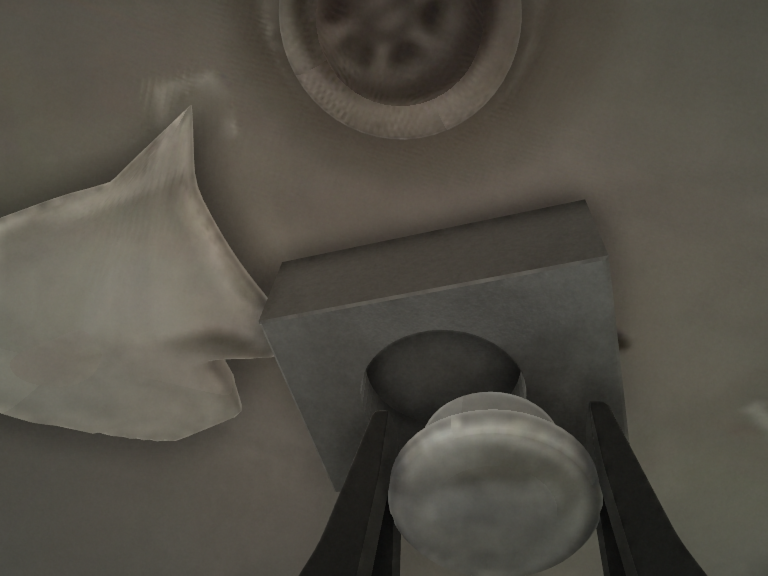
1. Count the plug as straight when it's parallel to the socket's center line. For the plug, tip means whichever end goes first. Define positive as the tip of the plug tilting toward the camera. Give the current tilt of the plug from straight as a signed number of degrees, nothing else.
-4
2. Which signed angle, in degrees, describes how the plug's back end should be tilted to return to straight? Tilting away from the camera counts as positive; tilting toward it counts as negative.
+4°
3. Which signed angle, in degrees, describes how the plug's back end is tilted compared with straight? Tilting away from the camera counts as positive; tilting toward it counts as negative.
-4°
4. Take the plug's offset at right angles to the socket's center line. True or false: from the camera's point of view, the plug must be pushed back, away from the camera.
False
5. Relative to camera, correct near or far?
Near
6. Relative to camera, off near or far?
Far
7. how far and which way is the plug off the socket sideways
10 mm right
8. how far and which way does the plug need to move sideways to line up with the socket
10 mm left
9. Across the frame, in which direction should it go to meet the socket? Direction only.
left
